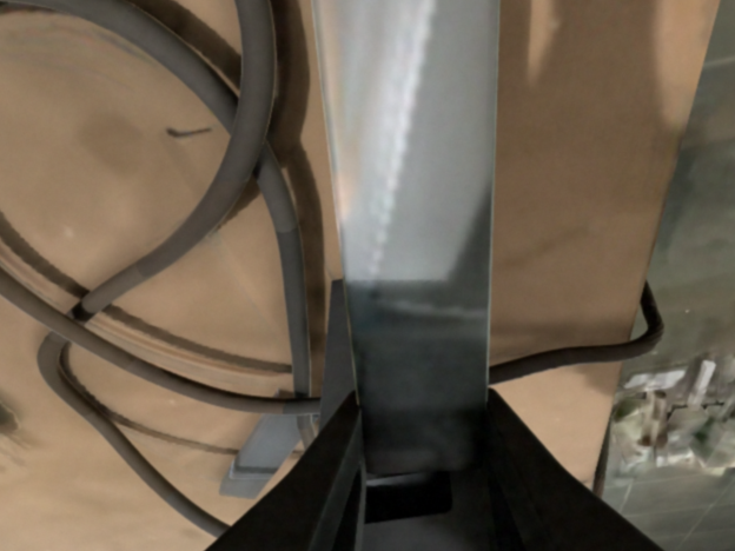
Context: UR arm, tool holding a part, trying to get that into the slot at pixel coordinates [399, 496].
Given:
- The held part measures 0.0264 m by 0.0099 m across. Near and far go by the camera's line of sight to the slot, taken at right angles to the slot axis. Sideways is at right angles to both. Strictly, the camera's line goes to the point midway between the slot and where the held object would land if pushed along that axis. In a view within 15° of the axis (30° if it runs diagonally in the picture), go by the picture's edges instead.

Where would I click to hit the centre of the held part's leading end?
(424, 453)

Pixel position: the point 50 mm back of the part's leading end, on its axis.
(416, 246)

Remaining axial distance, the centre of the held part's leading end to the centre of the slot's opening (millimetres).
23 mm

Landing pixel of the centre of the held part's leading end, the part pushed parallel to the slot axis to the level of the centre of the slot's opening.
(442, 490)

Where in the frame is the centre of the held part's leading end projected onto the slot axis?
(375, 461)

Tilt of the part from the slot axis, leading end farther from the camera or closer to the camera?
closer

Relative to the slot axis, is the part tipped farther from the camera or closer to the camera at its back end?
farther

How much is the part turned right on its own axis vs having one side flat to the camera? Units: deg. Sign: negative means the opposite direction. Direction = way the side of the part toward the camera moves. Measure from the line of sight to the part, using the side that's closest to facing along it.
+0.2

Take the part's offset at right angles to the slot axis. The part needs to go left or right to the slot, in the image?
Left

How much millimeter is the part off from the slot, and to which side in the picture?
10 mm to the right

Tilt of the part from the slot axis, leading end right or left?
left

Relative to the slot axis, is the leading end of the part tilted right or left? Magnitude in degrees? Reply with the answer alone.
left, 18.4°
